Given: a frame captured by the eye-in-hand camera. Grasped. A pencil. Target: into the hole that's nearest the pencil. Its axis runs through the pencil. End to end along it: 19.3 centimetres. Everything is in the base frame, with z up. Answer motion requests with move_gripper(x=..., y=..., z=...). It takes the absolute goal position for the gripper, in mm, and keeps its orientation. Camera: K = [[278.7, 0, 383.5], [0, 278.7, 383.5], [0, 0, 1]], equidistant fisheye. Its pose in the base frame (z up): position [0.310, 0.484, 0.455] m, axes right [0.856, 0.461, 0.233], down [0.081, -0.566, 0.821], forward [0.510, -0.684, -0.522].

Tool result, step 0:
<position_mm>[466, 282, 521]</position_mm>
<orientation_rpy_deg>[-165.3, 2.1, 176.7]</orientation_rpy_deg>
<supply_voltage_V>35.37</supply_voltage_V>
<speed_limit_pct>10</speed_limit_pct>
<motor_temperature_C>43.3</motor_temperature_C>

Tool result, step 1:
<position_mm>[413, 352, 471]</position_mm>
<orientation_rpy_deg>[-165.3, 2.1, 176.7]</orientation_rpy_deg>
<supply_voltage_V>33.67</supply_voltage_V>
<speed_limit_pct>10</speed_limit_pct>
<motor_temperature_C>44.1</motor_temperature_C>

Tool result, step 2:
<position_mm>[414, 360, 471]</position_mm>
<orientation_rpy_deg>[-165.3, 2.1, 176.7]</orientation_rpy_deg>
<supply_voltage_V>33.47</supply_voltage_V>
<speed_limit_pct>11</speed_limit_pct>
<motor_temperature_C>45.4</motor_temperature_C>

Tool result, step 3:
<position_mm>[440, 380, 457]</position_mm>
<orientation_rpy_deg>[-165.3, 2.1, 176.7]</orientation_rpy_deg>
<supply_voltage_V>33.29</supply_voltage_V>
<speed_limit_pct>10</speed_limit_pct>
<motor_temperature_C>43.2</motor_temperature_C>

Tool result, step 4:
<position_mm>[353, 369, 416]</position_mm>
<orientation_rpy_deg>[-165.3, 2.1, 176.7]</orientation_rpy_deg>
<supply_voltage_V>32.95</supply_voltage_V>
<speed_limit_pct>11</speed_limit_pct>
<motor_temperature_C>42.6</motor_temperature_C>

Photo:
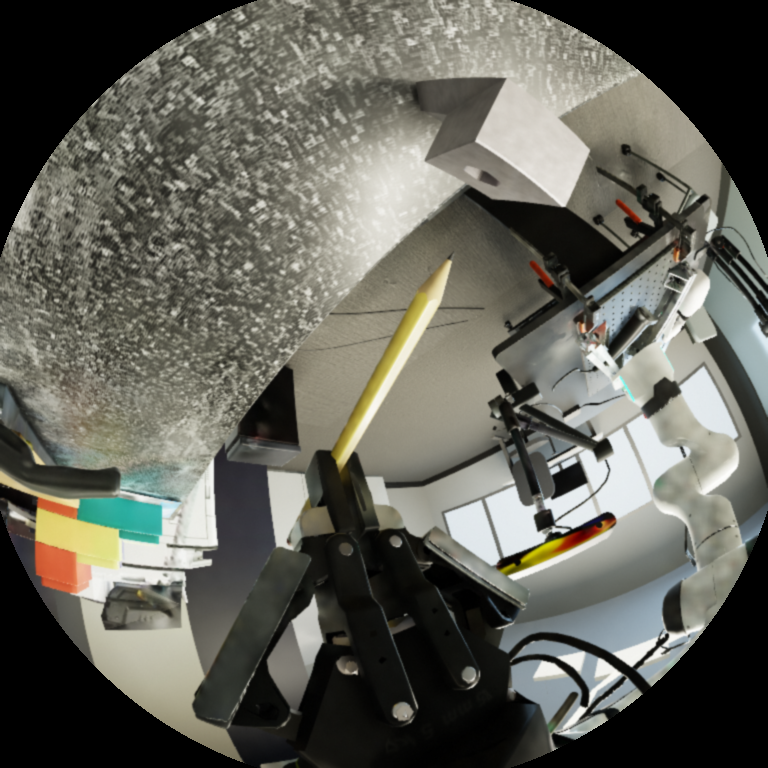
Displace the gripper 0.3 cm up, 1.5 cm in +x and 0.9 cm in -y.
move_gripper(x=368, y=360, z=419)
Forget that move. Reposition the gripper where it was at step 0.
move_gripper(x=466, y=282, z=521)
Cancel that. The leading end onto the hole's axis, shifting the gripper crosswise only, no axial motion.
move_gripper(x=351, y=369, z=415)
